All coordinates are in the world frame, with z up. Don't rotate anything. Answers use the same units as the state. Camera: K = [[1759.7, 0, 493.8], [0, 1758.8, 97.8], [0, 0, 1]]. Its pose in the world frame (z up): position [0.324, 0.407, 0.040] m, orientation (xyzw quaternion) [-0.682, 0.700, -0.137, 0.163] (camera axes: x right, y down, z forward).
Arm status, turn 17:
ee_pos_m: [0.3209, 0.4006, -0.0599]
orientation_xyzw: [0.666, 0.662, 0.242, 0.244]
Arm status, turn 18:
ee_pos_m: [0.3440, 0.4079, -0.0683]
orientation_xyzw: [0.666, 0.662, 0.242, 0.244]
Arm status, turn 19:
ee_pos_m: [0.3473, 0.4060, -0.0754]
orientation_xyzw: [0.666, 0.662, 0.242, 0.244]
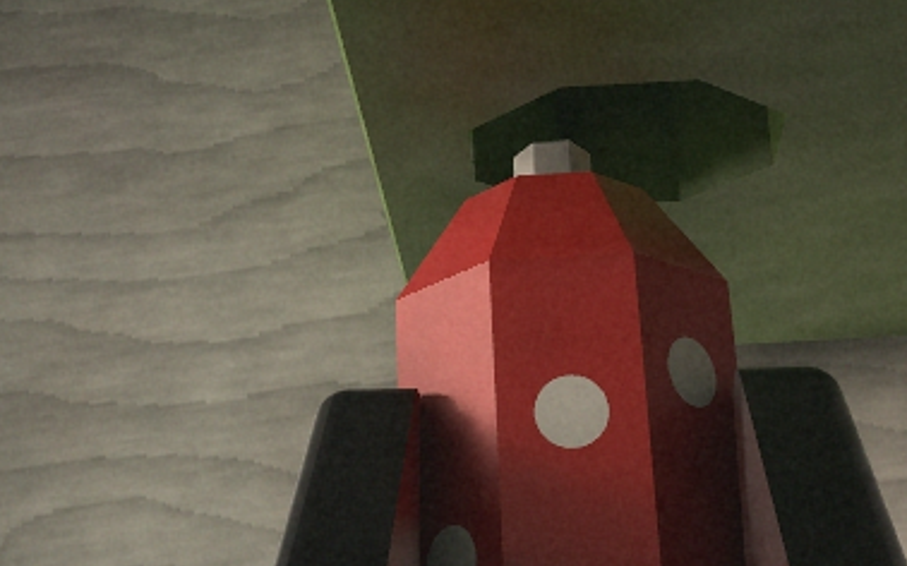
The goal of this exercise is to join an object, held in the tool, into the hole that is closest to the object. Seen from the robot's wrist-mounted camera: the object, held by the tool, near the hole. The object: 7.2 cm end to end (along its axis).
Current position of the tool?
[0.3473, 0.4060, -0.0754]
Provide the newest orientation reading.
[0.666, 0.662, 0.242, 0.244]
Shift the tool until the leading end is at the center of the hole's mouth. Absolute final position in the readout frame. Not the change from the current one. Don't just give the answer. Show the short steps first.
Now at [0.3473, 0.4060, -0.0754]
Move by [0.0016, -0.0054, -0.0032]
x: 0.3473 + 0.0016 = 0.3489
y: 0.4060 - 0.0054 = 0.4006
z: -0.0754 - 0.0032 = -0.0786
So: [0.3489, 0.4006, -0.0786]
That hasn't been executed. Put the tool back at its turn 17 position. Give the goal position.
[0.3209, 0.4006, -0.0599]
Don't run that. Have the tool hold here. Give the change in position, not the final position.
[0.0000, 0.0000, 0.0000]
